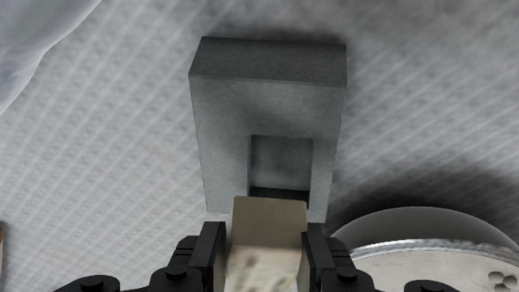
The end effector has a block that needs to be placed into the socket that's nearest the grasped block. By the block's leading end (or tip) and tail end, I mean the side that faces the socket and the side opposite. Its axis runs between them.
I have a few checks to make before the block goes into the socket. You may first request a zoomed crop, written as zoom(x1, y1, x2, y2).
zoom(100, 2, 390, 292)
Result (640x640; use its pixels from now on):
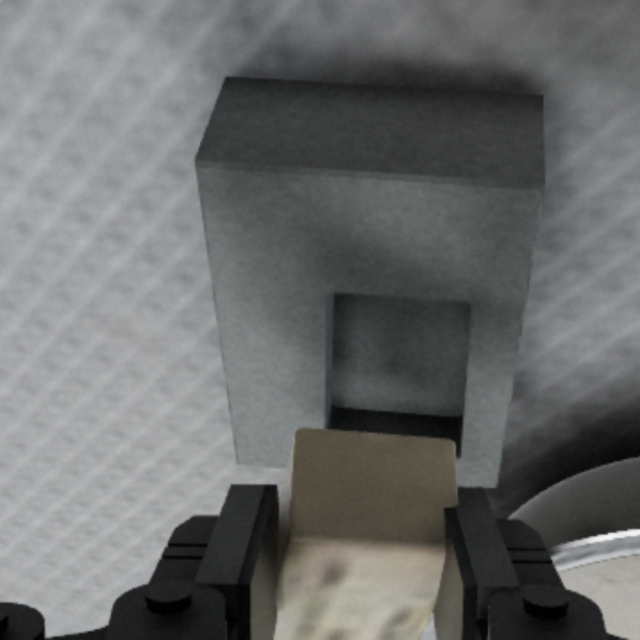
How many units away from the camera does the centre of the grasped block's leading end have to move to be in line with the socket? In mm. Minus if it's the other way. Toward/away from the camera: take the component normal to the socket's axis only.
3
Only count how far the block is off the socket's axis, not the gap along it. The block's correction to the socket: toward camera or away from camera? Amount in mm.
Away from camera, 3 mm.
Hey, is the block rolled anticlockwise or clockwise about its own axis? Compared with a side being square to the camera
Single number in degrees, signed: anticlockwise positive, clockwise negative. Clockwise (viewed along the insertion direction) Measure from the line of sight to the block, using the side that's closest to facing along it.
-7
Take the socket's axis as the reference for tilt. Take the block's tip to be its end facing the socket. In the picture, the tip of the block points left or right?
left
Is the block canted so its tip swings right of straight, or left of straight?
Left
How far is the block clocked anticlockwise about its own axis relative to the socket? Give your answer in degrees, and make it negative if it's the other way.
-8
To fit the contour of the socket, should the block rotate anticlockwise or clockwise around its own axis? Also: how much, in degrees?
8° anticlockwise
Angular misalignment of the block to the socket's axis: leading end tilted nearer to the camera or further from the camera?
nearer
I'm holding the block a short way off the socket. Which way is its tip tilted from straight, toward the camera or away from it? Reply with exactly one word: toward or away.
toward
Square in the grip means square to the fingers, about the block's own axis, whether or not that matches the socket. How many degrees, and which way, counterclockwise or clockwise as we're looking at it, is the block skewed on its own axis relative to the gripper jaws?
7 degrees clockwise
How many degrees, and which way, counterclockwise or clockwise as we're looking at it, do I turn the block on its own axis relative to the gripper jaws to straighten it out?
7 degrees counterclockwise
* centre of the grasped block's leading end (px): (356, 497)
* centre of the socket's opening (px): (394, 381)
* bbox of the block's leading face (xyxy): [267, 423, 462, 557]
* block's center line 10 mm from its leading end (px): (354, 556)
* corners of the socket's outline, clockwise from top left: (318, 289), (477, 301), (459, 460), (324, 448)
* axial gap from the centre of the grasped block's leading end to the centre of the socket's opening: 28 mm
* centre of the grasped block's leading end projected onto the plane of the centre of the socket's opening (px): (373, 368)
